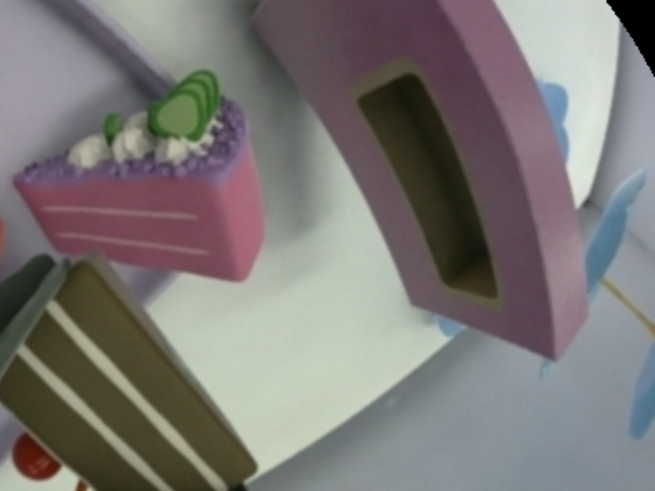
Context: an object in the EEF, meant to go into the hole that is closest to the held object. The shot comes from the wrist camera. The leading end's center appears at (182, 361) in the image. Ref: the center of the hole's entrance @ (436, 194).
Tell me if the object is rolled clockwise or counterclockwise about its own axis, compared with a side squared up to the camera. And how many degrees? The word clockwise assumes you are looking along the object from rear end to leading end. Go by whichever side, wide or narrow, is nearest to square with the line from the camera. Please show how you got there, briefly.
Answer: Across its leading end, its midline runs from (96, 248) to (248, 446)
Square to the camera, that would run from (105, 253) to (259, 468)
So it's rolled about 23° clockwise
Answer: 23° clockwise
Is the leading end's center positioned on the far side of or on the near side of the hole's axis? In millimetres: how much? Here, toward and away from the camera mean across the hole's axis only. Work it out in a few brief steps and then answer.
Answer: Leading end at (182, 361), hole at (436, 194)
Gap along the axis ≈ 84.7 mm
Pushed straight in, it lands at (432, 182)
Its miss has a component of 3.4 px to the near side
Scale that way ≈ 2.11 px/mm
Offset = 3.4 / 2.11 = 1.6 mm
Answer: 1.6 mm to the near side
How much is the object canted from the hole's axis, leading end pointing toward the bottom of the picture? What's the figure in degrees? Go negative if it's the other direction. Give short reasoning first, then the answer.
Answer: Leading end at (182, 361)
50 mm back along its center line: (28, 467)
If it were straight, that would be at (27, 463)
The difference has a component of 4.6 px toward the bottom of the picture
At about 3.75 px/mm, that's 4.6 / 3.75 = 1.2 mm
Its rear end leans asin(1.2 / 50) = 1° that way, so its leading end points toward the top of the picture
Answer: -1
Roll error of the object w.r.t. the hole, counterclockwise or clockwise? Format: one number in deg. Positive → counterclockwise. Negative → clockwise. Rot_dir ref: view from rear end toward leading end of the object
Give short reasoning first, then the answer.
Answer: Across its leading end, its midline runs from (96, 248) to (248, 446)
Matched to the hole, that would run from (97, 248) to (250, 449)
So it's rolled about 3° clockwise
Answer: -3
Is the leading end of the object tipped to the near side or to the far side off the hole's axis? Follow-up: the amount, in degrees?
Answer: 1° to the far side
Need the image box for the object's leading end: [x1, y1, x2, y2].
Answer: [96, 245, 260, 467]
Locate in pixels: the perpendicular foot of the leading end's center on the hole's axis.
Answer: (190, 372)
